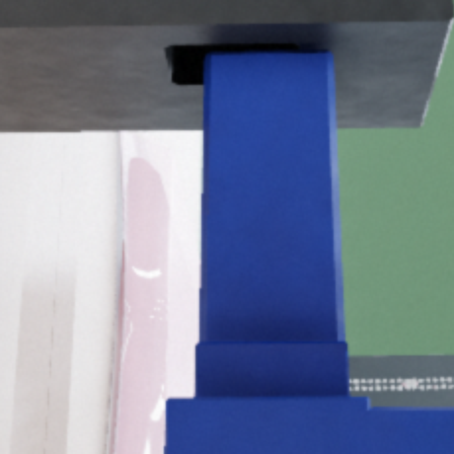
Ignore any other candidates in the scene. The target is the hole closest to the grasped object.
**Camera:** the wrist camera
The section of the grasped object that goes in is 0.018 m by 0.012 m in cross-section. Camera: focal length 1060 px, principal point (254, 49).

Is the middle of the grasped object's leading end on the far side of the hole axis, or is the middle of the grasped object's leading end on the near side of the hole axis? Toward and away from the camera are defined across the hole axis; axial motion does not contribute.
near side
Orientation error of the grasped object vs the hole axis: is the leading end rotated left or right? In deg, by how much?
0°
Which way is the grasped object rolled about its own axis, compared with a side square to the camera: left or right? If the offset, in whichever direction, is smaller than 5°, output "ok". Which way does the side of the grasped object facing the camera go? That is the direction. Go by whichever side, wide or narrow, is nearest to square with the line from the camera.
ok
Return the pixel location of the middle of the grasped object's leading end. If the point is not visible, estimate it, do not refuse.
(269, 66)
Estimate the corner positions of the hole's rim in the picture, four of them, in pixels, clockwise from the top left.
(163, 45), (300, 42), (299, 83), (172, 85)
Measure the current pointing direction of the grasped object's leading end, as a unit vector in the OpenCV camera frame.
[0.00, -0.89, 0.46]
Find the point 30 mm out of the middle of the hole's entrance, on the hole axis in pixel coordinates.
(232, 267)
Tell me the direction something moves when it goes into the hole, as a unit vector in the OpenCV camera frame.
[0.00, -0.89, 0.46]
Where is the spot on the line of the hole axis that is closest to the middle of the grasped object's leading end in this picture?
(233, 72)
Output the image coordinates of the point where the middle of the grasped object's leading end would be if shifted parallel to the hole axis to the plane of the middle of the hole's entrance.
(269, 59)
